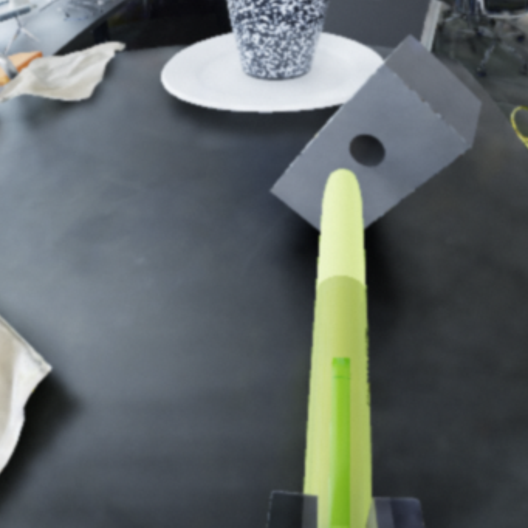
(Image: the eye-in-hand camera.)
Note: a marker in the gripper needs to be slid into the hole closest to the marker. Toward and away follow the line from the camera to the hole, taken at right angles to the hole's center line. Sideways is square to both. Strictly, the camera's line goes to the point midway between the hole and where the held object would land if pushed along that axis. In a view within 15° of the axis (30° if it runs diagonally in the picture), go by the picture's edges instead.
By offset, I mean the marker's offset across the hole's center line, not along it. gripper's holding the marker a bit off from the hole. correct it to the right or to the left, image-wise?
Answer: to the right
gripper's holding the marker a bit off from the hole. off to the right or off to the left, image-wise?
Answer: to the left
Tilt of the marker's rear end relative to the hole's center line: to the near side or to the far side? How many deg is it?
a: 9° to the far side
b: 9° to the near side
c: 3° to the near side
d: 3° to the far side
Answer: b
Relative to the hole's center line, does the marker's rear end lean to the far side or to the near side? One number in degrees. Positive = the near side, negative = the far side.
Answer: 9
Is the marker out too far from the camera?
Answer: No
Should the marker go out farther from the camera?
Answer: Yes
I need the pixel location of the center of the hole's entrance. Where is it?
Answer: (367, 150)
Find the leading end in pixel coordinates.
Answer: (342, 179)
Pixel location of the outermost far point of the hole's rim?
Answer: (359, 163)
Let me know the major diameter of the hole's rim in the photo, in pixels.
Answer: 37 px
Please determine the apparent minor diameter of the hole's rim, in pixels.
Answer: 30 px
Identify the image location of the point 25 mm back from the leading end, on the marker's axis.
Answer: (341, 226)
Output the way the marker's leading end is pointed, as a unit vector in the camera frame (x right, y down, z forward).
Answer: [0.02, -0.76, 0.65]
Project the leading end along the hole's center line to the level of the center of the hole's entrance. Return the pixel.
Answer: (367, 141)
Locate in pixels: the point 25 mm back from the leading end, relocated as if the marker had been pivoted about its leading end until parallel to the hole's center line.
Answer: (314, 224)
